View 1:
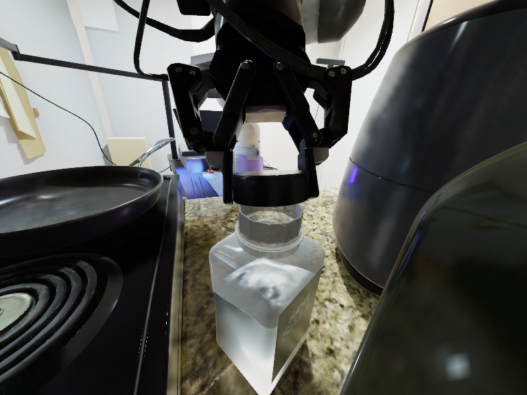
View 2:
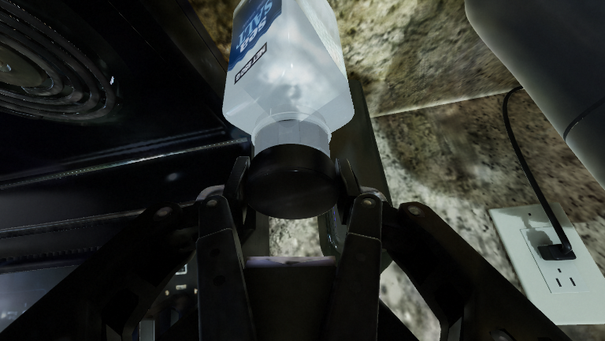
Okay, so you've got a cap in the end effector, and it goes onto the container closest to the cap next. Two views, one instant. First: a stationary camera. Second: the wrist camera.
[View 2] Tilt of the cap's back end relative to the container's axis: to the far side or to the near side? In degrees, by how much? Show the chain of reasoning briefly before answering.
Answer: If it were straight, the cap would be seen about 66° from end-on
It's seen about 53° from end-on
Its back end leans 66 - 53 = 13° to the near side, so its leading end points to the far side
Answer: 13° to the near side
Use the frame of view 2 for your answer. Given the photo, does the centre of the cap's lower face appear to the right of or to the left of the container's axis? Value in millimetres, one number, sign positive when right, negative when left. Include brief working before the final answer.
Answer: Leading end at (292, 174), container at (293, 163)
Gap along the axis ≈ 7.7 mm
Pushed straight on, it lands at (292, 163)
Its miss has a component of 0.7 px left
Scale that way ≈ 1.53 px/mm
Offset = 0.7 / 1.53 = 0.5 mm
Answer: -0.5
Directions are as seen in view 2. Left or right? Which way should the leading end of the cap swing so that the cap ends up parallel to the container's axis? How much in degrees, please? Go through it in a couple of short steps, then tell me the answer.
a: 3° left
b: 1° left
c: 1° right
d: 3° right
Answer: Leading end at (292, 174)
10 mm back along its center line: (292, 187)
If it were straight, that would be at (293, 188)
The difference has a component of 0.9 px left
At about 1.63 px/mm, that's 0.9 / 1.63 = 0.6 mm
Its back end leans asin(0.6 / 10) = 3° that way, so its leading end points right
Answer: a
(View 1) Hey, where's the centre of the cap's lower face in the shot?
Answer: (270, 198)
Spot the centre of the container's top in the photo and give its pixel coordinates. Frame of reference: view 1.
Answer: (270, 207)
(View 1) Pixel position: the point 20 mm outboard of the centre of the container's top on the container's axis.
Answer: (272, 182)
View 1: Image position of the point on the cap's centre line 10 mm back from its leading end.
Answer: (270, 184)
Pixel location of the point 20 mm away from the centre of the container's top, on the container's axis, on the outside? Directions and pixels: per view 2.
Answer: (294, 192)
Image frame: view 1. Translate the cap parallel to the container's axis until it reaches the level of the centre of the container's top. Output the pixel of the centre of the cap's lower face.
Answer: (270, 207)
